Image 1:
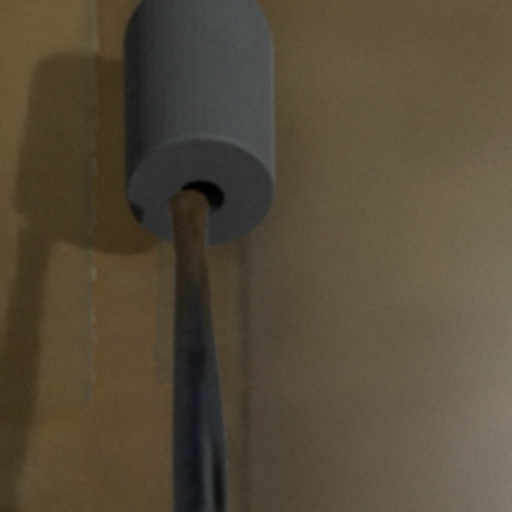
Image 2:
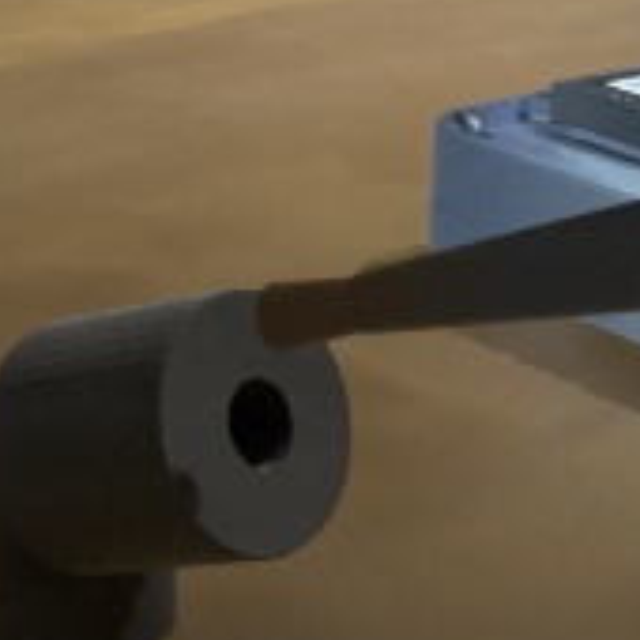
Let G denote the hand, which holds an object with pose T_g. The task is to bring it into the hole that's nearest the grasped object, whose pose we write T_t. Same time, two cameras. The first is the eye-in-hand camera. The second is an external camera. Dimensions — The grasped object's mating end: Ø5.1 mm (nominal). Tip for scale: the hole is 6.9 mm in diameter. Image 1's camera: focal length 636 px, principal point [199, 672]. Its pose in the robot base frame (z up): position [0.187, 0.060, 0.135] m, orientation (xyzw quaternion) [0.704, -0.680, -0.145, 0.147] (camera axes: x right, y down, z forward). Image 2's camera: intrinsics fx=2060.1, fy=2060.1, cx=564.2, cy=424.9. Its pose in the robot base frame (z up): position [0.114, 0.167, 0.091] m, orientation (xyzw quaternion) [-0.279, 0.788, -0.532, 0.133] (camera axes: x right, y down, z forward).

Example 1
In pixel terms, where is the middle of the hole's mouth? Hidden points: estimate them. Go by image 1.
[200, 199]
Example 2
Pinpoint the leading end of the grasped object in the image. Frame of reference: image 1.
[188, 204]
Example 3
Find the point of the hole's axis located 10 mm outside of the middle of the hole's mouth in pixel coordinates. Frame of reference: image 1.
[201, 271]
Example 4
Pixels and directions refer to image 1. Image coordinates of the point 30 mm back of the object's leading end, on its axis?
[194, 440]
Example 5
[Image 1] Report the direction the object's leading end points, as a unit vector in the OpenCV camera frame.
[-0.03, -1.00, -0.02]
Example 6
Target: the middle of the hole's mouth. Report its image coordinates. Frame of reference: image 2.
[260, 423]
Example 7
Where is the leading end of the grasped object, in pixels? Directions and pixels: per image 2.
[280, 317]
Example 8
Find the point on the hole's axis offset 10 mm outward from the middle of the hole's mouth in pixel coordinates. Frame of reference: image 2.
[360, 409]
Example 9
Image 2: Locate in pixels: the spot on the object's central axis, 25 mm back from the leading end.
[560, 271]
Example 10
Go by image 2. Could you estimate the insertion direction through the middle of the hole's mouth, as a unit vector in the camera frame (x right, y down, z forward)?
[-0.81, 0.10, 0.58]
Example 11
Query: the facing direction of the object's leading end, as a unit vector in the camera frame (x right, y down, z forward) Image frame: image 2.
[-0.81, 0.09, 0.57]
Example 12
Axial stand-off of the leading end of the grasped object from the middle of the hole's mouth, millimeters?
6.4 mm
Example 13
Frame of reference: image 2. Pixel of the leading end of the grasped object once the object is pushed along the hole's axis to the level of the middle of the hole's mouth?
[217, 328]
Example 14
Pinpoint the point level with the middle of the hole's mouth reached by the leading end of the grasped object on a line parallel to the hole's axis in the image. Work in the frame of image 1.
[187, 154]
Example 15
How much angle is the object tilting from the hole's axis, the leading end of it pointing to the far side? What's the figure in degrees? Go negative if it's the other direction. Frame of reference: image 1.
0
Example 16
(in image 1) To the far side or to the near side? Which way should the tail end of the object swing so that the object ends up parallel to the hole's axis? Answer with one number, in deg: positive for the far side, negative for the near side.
0
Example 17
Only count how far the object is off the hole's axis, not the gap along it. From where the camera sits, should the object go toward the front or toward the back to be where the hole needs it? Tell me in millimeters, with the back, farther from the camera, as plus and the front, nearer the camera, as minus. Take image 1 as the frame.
+7.8 mm
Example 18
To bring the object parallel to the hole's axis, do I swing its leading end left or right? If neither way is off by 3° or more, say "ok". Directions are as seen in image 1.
ok
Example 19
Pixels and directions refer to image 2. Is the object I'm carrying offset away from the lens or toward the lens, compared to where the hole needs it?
It's offset toward the lens.
